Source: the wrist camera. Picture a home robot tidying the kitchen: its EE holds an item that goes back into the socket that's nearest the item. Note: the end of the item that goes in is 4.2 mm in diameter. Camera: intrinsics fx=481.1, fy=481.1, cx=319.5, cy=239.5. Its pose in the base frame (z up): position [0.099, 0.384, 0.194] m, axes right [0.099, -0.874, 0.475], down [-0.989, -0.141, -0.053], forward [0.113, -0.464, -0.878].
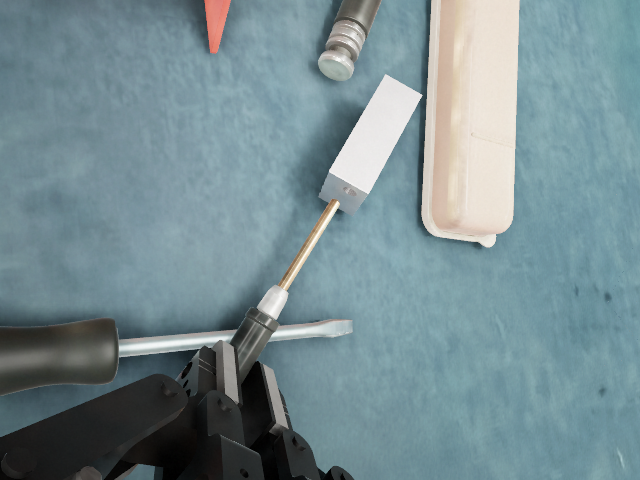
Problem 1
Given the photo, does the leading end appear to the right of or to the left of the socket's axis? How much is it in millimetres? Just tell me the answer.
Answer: 3.1 mm left
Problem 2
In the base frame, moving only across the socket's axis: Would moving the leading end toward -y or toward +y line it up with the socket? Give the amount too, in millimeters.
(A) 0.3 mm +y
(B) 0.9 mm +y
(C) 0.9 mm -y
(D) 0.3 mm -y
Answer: C
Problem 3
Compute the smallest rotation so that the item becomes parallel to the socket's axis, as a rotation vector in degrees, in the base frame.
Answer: [2, 4, 1]
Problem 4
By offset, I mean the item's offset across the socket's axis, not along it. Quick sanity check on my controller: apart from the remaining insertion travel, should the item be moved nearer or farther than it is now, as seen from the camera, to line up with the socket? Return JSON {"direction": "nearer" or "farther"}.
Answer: {"direction": "nearer"}
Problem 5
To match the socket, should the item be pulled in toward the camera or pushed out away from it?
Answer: Pulled in
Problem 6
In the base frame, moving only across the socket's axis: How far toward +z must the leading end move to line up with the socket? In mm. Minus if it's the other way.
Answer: 5.7
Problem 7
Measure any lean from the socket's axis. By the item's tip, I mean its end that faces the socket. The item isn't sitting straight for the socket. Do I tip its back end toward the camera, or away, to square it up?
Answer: Toward
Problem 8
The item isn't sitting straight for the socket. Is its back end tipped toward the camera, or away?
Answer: Away
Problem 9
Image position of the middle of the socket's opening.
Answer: (350, 191)
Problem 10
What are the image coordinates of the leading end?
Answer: (336, 199)
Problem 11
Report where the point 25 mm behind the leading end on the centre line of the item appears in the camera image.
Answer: (306, 249)
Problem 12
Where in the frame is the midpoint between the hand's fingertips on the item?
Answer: (231, 383)
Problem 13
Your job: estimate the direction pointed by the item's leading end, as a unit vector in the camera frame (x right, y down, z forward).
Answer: [0.51, -0.83, 0.24]
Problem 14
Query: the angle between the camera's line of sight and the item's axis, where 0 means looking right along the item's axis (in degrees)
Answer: 71
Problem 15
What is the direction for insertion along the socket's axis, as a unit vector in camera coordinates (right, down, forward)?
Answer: [0.47, -0.83, 0.30]
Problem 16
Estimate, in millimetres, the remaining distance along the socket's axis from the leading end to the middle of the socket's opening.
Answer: 4.1 mm
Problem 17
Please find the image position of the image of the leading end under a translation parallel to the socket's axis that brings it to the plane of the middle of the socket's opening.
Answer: (341, 192)
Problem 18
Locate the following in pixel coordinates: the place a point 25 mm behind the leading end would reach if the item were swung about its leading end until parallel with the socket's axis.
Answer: (308, 249)
